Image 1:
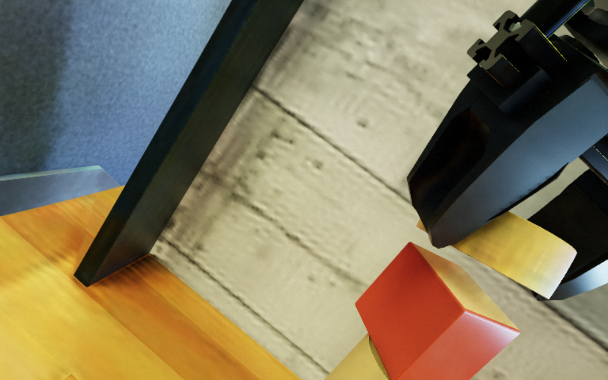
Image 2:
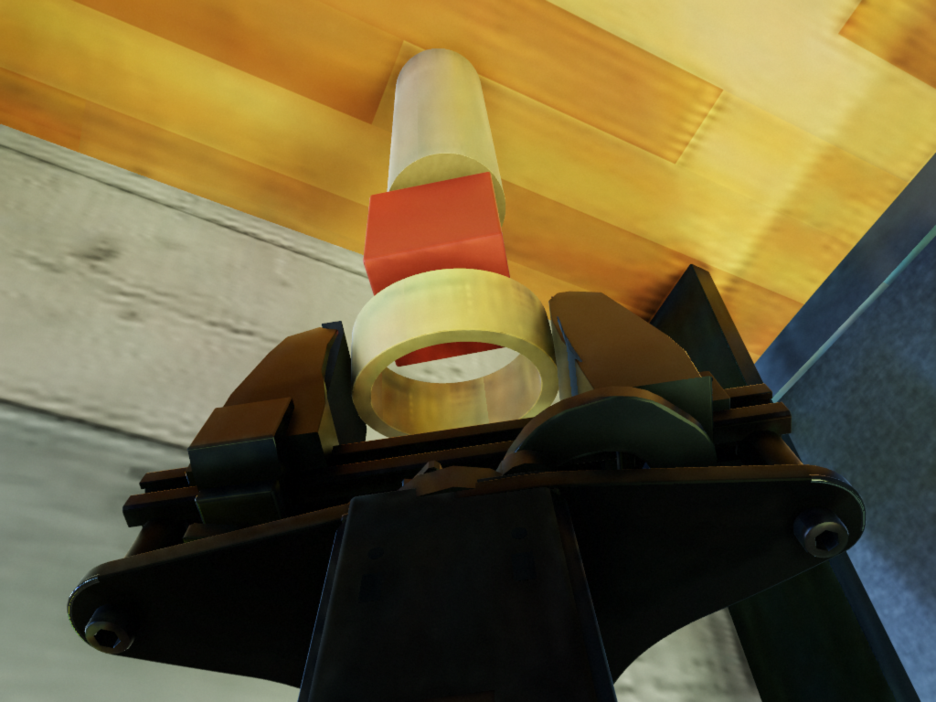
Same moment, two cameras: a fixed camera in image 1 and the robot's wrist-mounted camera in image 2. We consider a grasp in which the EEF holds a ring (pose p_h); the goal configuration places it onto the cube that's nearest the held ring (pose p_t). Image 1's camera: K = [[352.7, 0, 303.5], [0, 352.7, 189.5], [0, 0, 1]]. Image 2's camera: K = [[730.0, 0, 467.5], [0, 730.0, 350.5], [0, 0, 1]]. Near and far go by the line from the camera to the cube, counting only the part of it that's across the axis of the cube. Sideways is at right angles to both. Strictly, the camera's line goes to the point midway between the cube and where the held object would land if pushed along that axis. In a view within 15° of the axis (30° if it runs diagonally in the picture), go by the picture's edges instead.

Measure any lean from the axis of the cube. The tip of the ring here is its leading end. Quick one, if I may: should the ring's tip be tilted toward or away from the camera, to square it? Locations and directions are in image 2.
Away
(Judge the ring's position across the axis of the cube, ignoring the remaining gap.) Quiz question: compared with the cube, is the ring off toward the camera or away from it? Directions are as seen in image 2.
Away from it
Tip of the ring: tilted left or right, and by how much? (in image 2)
Left by 2°
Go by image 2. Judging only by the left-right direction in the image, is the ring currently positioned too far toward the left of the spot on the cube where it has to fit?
No
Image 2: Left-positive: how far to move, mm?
0.7 mm
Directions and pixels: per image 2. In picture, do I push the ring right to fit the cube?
No
